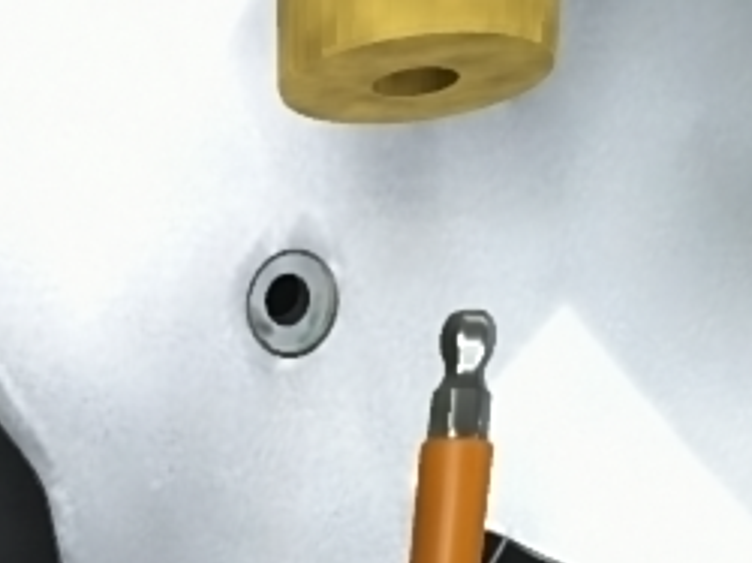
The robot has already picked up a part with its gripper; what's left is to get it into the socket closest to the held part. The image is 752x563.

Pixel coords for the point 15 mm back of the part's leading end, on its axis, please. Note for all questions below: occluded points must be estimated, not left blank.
(454, 476)
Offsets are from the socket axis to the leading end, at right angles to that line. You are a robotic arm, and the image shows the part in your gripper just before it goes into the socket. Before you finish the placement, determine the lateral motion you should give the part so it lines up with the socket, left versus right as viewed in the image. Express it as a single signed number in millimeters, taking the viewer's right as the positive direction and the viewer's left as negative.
-6 mm
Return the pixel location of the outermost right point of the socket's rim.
(459, 76)
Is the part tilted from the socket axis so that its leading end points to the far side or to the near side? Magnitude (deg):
Far side, 3°
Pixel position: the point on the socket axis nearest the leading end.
(409, 328)
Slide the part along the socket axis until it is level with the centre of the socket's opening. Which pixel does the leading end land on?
(480, 51)
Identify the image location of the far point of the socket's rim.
(415, 95)
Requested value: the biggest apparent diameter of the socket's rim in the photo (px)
89 px
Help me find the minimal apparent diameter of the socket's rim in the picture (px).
27 px
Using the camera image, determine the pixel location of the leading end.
(470, 312)
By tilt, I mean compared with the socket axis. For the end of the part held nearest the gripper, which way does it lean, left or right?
left
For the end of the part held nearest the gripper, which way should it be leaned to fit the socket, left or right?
right
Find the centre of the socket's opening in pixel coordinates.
(415, 82)
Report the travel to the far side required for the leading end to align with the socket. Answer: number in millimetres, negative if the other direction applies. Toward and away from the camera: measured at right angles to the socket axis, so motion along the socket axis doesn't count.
7
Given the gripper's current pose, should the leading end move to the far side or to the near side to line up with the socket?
Far side
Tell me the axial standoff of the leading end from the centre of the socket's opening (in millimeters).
21 mm
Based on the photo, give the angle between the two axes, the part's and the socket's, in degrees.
5°
